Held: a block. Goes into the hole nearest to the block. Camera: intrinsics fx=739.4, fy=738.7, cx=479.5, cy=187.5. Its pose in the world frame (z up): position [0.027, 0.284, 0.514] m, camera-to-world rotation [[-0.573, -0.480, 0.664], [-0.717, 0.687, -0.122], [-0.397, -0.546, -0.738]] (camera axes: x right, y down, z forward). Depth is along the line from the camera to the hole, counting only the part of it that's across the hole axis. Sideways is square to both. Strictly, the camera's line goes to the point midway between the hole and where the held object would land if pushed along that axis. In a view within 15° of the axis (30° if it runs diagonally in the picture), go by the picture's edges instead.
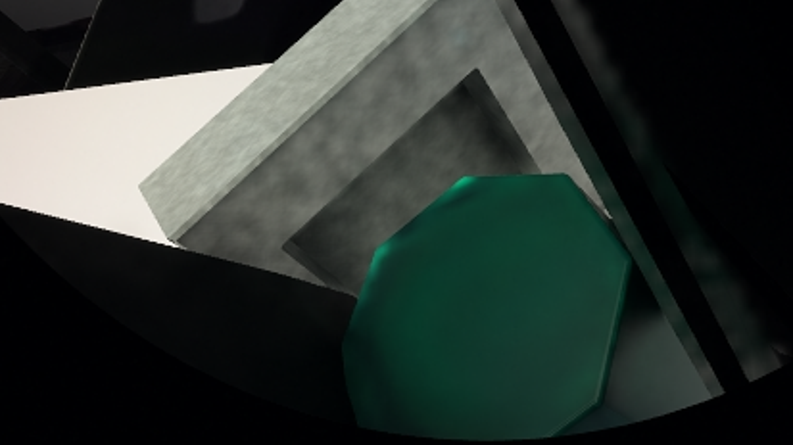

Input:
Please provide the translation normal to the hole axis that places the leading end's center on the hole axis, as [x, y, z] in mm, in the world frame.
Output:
[0.0, 0.9, -0.5]

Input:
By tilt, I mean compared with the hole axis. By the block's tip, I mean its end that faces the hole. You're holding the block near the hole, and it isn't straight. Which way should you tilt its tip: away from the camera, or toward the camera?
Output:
toward

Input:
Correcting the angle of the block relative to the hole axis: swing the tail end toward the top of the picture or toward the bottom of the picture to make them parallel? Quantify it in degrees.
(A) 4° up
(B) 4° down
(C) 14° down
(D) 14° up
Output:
D

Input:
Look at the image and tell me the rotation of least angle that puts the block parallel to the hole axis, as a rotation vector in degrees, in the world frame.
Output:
[0, -2, 14]

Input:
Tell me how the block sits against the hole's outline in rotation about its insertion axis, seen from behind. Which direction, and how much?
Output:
Counterclockwise, 9 degrees

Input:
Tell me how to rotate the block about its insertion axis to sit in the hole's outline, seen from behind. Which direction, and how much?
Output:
Clockwise, 9 degrees

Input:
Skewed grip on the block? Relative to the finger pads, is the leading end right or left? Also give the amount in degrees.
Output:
9° left

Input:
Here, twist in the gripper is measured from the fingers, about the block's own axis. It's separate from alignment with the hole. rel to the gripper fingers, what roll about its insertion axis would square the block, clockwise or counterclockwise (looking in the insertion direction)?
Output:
clockwise

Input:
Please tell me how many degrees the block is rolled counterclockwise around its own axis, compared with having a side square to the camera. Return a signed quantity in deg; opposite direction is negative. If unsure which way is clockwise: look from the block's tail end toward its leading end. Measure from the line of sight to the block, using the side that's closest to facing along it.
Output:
16

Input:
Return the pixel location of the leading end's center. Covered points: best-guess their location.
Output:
[496, 269]

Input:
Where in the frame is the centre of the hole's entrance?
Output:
[442, 225]

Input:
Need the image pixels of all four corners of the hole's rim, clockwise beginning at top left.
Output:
[279, 248], [475, 63], [564, 209], [416, 356]

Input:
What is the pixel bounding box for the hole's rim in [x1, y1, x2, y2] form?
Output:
[279, 63, 564, 356]

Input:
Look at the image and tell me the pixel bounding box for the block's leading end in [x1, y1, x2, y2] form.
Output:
[366, 166, 601, 346]

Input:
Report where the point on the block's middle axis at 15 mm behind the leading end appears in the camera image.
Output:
[538, 344]

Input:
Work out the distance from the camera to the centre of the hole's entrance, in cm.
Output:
12.3 cm

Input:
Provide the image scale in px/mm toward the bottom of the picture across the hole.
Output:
6.1

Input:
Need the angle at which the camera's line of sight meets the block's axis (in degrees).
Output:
52

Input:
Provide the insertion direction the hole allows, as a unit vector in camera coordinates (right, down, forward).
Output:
[-0.57, -0.48, 0.66]

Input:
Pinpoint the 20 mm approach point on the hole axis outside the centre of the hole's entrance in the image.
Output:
[515, 295]

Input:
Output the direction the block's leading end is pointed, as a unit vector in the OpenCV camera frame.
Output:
[-0.37, -0.62, 0.69]

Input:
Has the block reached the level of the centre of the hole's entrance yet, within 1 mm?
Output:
No

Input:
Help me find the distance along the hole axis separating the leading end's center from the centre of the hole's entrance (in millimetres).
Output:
14.5

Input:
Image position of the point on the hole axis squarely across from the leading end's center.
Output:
[493, 274]

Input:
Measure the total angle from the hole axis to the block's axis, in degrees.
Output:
14
